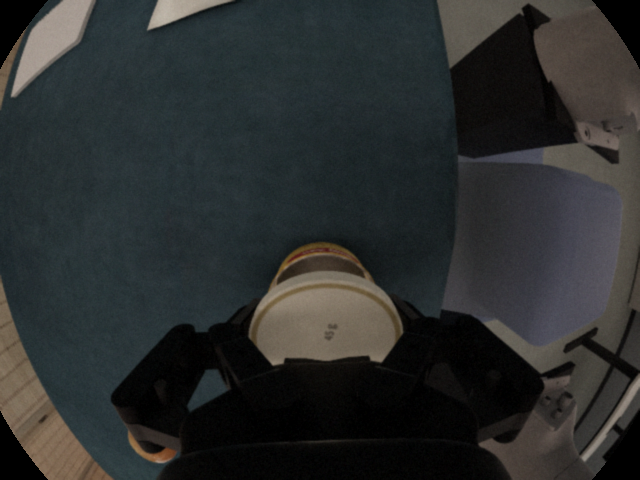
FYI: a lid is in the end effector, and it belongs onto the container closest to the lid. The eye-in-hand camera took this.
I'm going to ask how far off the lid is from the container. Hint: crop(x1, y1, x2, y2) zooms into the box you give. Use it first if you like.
crop(180, 170, 450, 440)
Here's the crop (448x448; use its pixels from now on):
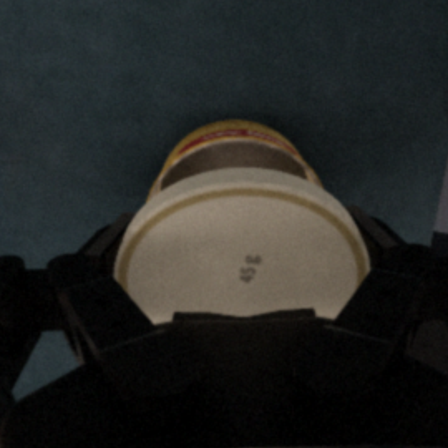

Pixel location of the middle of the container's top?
[237, 228]

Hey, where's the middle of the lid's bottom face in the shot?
[242, 276]

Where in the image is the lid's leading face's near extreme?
[231, 167]

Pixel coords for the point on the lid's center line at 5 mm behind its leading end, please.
[242, 287]

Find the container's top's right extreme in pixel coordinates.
[330, 218]

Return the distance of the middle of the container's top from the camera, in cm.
15.9 cm

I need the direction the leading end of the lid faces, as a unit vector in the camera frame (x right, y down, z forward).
[-0.01, -0.32, 0.95]

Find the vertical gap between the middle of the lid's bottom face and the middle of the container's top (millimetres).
34 mm

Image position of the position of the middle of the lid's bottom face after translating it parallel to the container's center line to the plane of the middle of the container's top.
[237, 229]

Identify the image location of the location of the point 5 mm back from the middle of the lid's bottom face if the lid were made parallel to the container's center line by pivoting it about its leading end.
[242, 285]

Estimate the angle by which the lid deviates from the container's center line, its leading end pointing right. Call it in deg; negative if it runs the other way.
+2

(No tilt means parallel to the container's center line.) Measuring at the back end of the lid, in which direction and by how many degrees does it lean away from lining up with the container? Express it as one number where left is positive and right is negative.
+2°

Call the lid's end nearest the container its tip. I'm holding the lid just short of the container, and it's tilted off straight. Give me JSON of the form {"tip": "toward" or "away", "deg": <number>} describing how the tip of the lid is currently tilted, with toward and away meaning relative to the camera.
{"tip": "toward", "deg": 8}

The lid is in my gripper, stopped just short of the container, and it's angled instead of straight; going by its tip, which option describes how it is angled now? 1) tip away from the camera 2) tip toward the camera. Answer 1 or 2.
2
